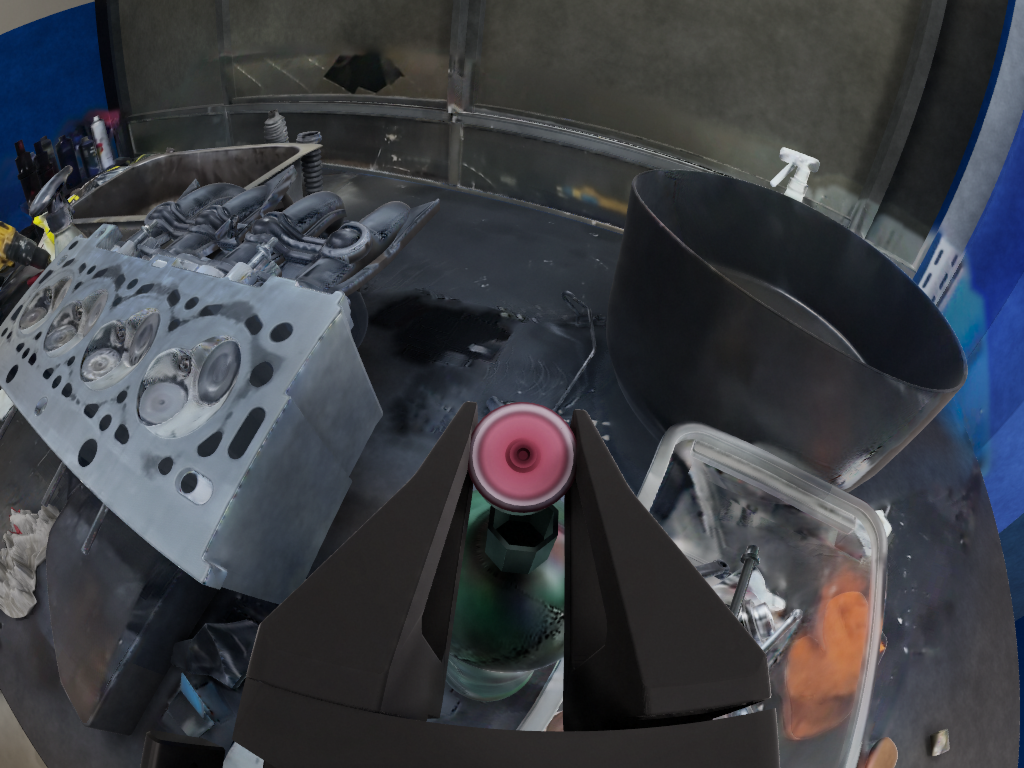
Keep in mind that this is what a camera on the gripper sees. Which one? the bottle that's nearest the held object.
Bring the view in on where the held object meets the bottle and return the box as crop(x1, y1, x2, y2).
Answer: crop(380, 350, 650, 620)
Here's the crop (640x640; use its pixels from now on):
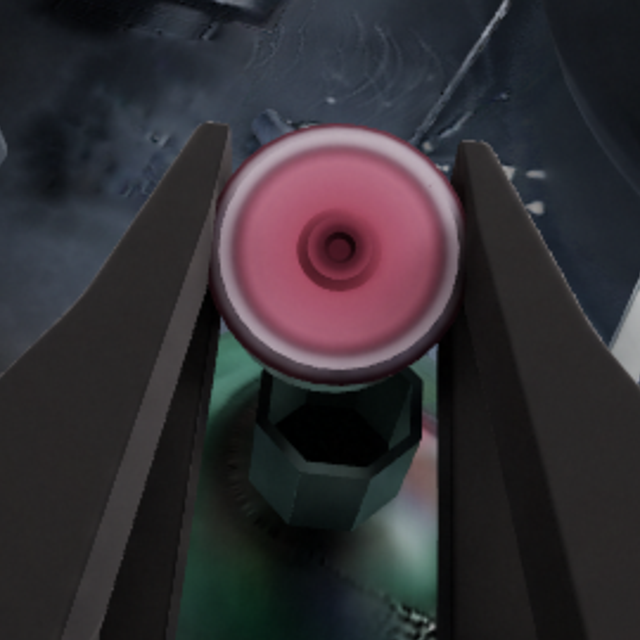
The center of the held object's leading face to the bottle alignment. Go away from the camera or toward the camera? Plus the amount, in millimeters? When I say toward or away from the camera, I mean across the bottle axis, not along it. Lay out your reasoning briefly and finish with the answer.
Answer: Lower end at (333, 278), bottle at (341, 402)
Gap along the axis ≈ 10.8 mm
Pushed straight on, it lands at (323, 328)
Its miss has a component of 67.9 px away from the camera
Scale that way ≈ 7.29 px/mm
Offset = 67.9 / 7.29 = 9.3 mm
Final answer: Toward, 9.3 mm
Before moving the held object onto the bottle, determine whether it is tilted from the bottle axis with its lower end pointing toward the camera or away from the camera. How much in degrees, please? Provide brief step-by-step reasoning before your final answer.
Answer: If it were straight, the held object would be seen about 34° from end-on
It's seen about 8° from end-on
Its rear end leans 34 - 8 = 26° toward the camera, so its lower end points away from the camera
Final answer: Away, 26°
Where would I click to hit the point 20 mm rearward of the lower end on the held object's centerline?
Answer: (339, 249)
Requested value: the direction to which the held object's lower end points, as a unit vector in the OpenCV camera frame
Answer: [-0.01, 0.32, 0.95]
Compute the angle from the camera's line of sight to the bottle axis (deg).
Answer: 28°
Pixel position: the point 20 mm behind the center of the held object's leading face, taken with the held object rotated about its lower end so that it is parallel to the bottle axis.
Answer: (356, 165)
